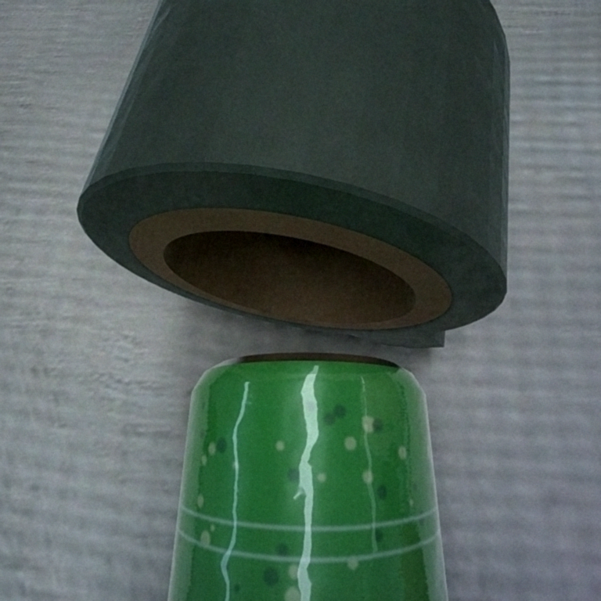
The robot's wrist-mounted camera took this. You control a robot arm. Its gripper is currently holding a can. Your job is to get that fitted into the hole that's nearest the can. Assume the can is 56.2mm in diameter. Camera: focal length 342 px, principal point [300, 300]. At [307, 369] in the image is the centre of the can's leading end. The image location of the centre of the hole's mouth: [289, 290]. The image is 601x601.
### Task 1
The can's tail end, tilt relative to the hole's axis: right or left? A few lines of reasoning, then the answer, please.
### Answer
Leading end at [307, 369]
30 mm back along its center line: [307, 501]
If it were straight, that would be at [286, 497]
The difference has a component of 21.0 px right
At about 4.31 px/mm, that's 21.0 / 4.31 = 4.9 mm
Its tail end leans asin(4.9 / 30) = 9° that way, so its leading end points left
Final answer: Right
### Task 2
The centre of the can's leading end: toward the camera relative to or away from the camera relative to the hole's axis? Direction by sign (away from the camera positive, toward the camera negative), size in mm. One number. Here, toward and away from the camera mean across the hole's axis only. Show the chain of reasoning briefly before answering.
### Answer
Leading end at [307, 369], hole at [289, 290]
Gap along the axis ≈ 17.4 mm
Pushed straight in, it lands at [318, 305]
Its miss has a component of 9.2 px away from the camera
Scale that way ≈ 1.06 px/mm
Offset = 9.2 / 1.06 = 8.7 mm
Final answer: 8.7
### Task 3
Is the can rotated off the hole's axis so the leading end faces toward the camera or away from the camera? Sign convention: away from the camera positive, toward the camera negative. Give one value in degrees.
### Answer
4
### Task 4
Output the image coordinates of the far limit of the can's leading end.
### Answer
[303, 380]
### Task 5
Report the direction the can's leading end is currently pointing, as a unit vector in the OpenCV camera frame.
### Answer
[0.01, -0.94, 0.34]
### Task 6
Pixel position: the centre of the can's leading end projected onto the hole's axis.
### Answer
[275, 360]
